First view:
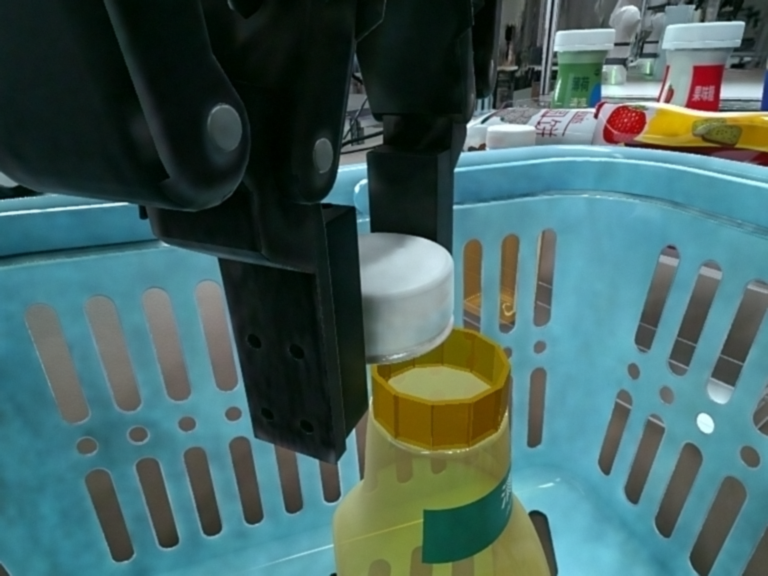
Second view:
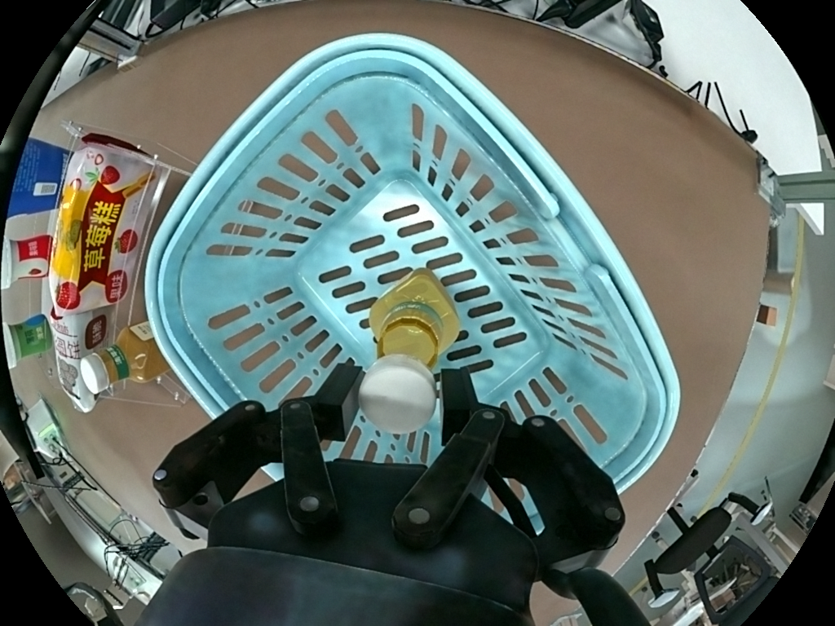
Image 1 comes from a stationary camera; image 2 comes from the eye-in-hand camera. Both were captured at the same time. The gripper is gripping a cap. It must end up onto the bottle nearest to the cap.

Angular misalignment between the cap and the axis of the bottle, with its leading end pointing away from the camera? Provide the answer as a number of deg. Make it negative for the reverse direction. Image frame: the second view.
0
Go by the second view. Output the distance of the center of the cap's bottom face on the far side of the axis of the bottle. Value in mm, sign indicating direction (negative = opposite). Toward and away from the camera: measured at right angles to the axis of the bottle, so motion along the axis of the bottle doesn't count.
+18.3
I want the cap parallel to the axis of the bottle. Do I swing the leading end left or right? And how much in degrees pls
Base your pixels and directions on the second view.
0°
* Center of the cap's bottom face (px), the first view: x=375, y=320
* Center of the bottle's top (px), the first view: x=438, y=359
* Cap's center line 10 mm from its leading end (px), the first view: x=373, y=285
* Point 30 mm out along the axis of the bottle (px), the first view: x=441, y=240
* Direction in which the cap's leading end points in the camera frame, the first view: [0.04, 0.90, 0.44]
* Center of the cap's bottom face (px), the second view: x=400, y=387
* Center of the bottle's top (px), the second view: x=407, y=352
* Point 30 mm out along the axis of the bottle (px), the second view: x=401, y=375
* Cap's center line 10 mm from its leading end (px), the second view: x=398, y=396
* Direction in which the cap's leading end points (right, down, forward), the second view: [0.04, -0.21, 0.98]
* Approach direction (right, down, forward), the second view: [0.05, -0.20, 0.98]
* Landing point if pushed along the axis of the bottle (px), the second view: x=400, y=383
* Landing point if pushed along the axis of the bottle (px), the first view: x=376, y=337
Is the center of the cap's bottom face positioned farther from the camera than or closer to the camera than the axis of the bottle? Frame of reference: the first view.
Farther
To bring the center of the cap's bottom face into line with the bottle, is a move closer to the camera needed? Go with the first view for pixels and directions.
Yes
